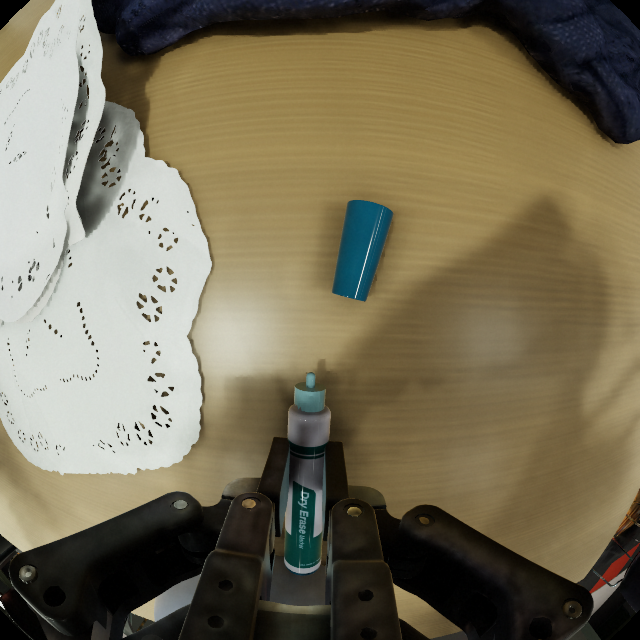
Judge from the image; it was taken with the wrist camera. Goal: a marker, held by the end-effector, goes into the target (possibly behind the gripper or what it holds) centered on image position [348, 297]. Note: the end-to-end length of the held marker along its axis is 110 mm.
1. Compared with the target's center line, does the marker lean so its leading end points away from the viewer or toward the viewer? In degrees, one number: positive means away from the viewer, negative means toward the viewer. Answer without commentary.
0

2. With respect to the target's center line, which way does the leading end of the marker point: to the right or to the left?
left

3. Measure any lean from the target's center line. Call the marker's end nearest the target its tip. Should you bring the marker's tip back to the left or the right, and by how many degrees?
The right, 11°
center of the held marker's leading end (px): (311, 372)
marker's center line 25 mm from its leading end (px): (308, 431)
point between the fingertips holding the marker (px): (307, 459)
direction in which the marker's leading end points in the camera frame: [0.06, -0.99, -0.10]
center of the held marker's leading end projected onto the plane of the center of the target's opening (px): (331, 293)
